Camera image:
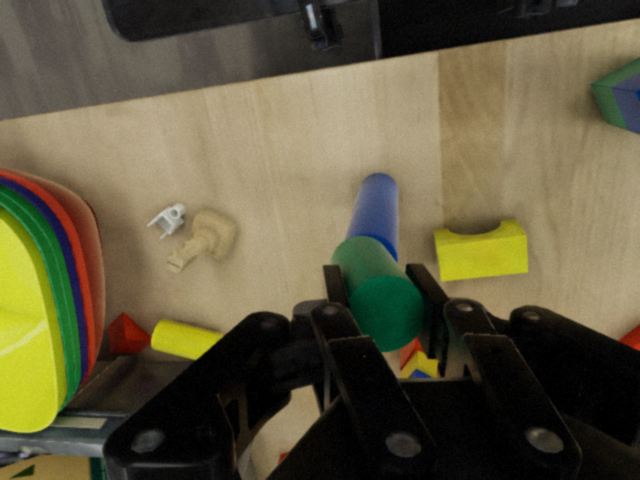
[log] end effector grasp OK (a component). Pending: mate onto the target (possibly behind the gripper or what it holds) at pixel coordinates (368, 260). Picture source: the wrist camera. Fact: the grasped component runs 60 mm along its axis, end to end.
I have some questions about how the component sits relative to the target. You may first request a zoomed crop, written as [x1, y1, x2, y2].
[250, 190, 450, 390]
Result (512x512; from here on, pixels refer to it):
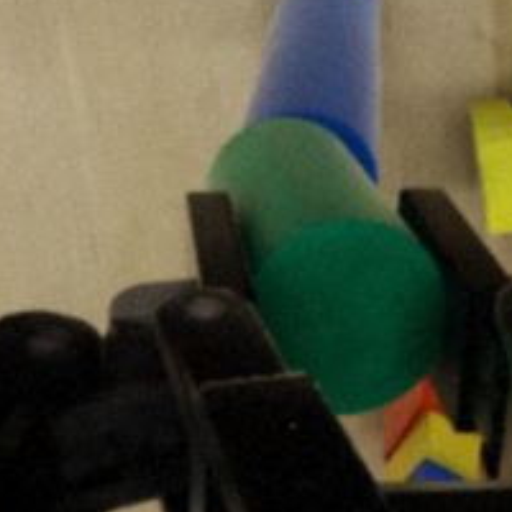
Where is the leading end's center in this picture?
(281, 190)
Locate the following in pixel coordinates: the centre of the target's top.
(302, 180)
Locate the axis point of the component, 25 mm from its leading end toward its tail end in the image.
(303, 235)
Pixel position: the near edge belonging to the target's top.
(314, 113)
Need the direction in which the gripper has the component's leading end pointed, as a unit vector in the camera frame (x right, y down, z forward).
[-0.06, -0.25, 0.97]
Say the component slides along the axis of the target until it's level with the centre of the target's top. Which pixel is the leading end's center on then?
(284, 175)
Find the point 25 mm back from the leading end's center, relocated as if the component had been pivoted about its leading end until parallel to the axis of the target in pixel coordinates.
(268, 257)
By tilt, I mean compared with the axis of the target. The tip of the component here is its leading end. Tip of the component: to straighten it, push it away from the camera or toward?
Toward
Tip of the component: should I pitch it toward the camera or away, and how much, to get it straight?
Toward, 12°
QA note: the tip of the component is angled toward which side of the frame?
Left
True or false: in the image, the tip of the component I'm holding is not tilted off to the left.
False
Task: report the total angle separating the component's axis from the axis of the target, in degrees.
17
